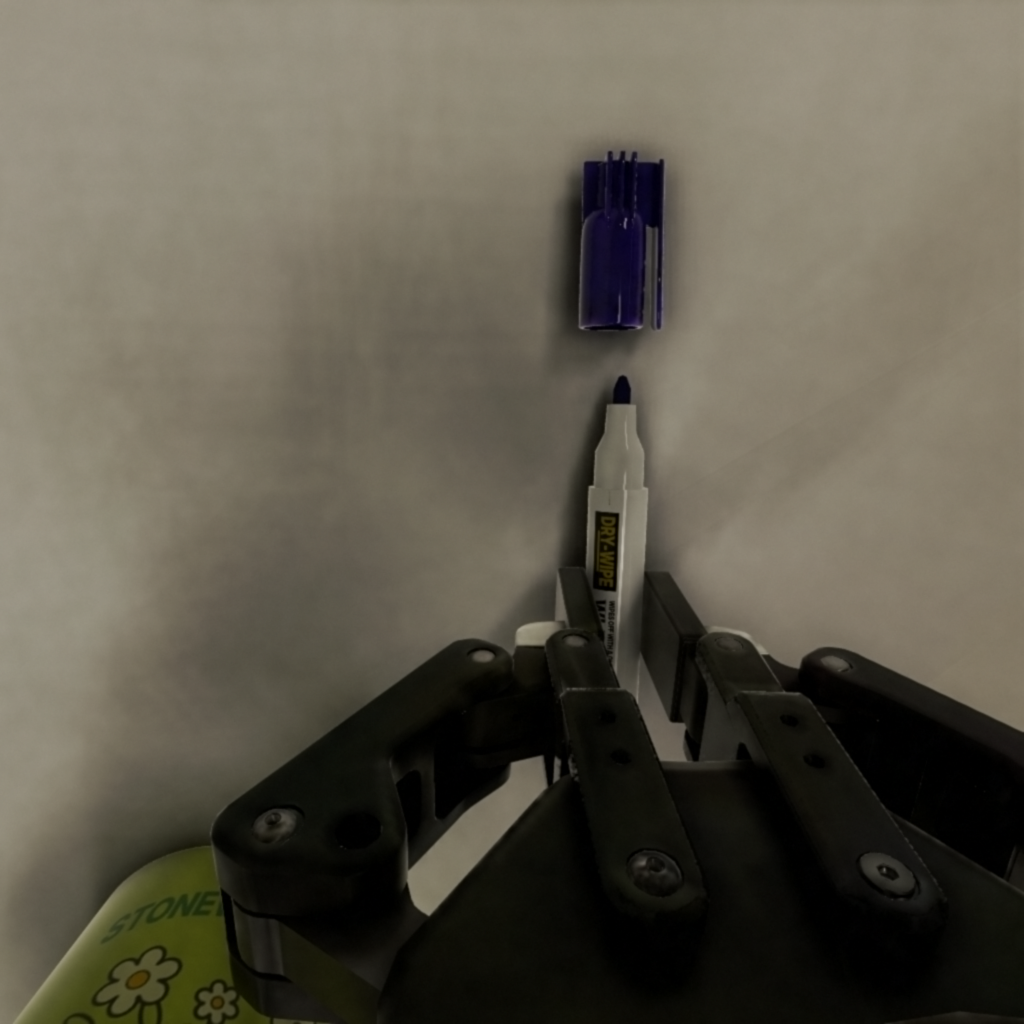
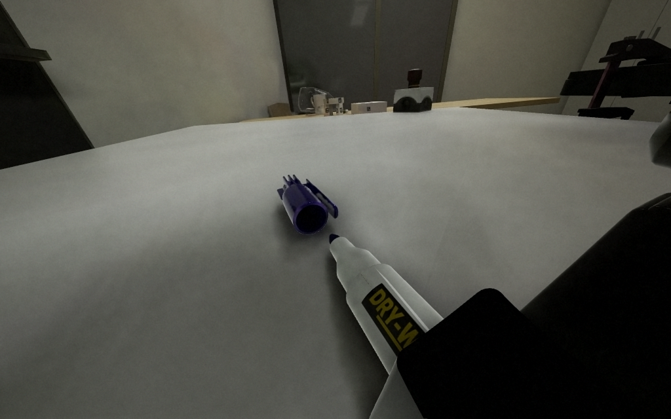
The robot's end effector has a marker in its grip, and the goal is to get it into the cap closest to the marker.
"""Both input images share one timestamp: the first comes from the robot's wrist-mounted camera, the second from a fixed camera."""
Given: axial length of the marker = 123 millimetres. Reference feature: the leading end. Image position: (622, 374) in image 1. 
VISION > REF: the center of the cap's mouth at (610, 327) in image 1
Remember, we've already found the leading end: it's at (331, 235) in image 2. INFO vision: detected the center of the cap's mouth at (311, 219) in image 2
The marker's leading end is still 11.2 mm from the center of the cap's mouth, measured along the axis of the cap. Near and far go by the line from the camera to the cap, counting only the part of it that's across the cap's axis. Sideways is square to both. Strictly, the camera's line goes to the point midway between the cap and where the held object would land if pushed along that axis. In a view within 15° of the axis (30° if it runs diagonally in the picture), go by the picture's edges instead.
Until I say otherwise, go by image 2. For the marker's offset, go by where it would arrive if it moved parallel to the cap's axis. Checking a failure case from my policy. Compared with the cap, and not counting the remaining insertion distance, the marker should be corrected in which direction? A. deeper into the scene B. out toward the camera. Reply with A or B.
B
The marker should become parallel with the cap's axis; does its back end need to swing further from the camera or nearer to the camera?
further
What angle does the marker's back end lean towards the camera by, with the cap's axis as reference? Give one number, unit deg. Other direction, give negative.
4
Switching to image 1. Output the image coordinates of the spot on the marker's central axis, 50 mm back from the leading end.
(614, 569)
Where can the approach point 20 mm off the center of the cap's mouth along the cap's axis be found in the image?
(607, 410)
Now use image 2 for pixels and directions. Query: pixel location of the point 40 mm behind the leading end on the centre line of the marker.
(400, 324)
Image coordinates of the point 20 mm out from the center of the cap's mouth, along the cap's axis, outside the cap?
(330, 246)
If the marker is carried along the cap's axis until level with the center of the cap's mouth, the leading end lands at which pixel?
(320, 221)
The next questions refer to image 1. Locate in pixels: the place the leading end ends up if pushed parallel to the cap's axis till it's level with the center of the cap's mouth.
(624, 328)
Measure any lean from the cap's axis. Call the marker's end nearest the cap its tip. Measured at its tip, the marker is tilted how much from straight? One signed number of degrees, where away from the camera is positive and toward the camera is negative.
+4°
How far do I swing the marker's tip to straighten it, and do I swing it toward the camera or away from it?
4°, toward the camera
